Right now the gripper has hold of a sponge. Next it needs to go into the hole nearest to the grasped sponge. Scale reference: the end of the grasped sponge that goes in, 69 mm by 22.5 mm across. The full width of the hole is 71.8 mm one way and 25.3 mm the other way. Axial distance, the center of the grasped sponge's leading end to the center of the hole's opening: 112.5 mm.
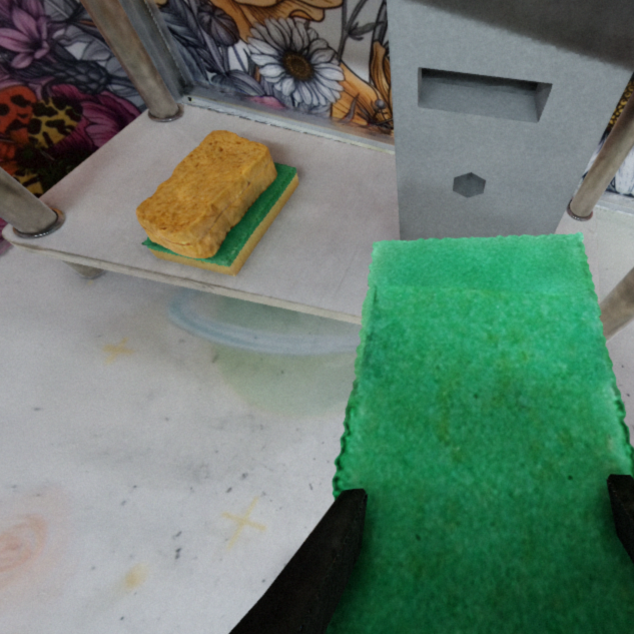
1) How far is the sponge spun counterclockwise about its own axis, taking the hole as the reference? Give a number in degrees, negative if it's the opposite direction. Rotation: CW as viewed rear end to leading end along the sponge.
9
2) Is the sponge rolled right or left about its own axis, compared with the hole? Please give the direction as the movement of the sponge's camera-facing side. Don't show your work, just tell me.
left
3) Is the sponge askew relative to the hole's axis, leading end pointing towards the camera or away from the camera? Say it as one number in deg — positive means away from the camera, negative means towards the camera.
0
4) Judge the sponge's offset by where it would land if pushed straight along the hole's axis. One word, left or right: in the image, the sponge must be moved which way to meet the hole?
right
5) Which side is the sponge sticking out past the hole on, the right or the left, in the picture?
left
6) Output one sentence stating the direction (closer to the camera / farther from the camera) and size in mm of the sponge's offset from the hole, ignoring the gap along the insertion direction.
The sponge is 12 mm closer to the camera.
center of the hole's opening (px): (483, 97)
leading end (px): (477, 253)
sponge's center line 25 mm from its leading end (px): (480, 319)
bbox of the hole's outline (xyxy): [417, 66, 552, 123]
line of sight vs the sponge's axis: 55°
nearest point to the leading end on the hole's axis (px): (489, 271)
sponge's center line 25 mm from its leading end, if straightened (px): (478, 319)
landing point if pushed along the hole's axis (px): (475, 77)
